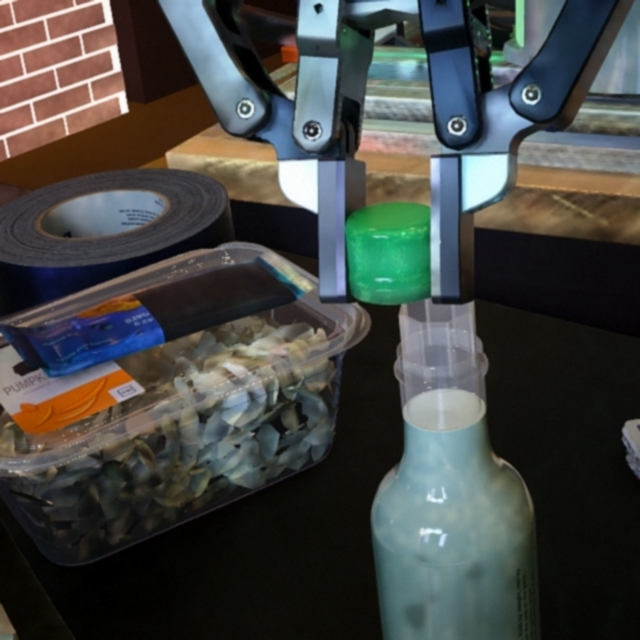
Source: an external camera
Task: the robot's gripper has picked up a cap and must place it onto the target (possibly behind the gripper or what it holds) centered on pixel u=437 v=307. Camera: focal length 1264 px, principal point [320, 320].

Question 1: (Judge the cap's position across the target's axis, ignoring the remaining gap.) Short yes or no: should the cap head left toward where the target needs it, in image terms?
No
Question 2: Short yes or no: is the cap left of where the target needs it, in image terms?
Yes
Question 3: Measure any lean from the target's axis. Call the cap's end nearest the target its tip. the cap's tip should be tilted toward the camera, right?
no
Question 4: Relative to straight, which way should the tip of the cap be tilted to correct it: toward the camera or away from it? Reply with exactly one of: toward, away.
away
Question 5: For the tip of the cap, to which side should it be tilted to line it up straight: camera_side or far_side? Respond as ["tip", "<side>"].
["tip", "far_side"]
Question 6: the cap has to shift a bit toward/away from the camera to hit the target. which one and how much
away, 1.5 mm
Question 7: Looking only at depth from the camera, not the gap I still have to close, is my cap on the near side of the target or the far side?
It's on the near side.
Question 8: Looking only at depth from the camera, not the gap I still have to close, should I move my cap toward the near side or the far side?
Toward the far side.
